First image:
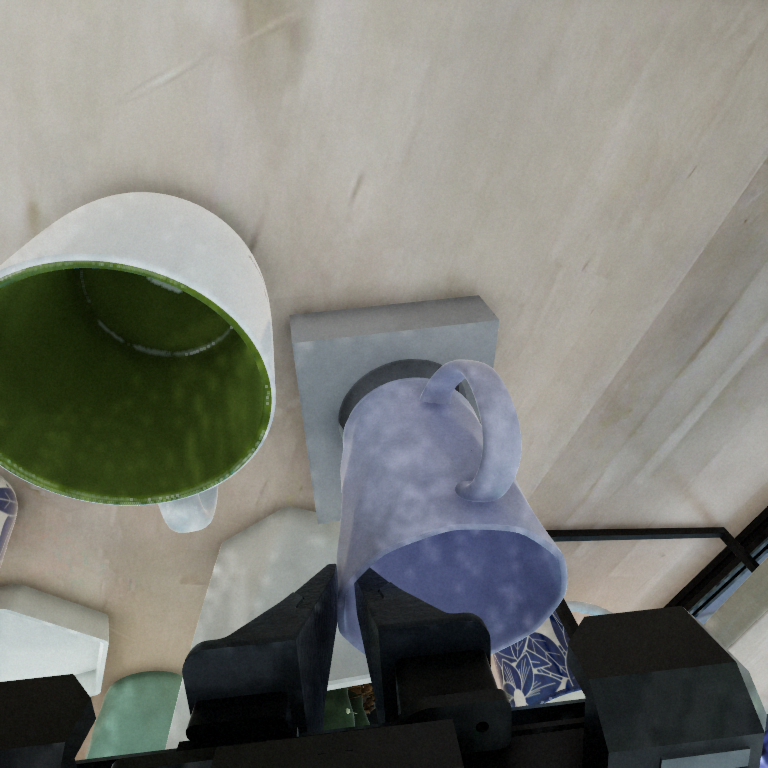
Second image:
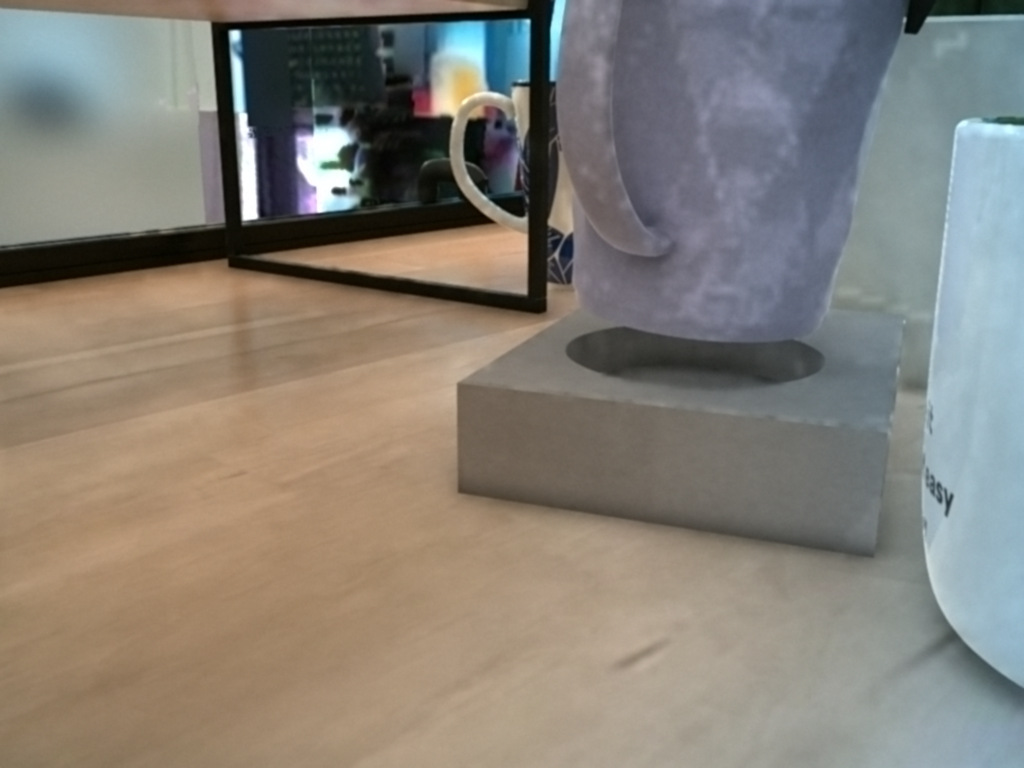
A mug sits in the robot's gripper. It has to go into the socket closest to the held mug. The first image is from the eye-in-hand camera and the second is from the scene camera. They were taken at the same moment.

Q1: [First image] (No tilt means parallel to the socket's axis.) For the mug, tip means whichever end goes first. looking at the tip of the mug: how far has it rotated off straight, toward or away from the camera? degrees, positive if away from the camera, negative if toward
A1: +2°
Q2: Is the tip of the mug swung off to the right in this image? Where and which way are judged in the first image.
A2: Yes.
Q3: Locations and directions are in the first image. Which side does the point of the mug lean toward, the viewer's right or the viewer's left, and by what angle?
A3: The viewer's right, 4°
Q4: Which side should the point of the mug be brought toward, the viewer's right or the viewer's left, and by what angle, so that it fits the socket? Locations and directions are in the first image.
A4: The viewer's left, 4°
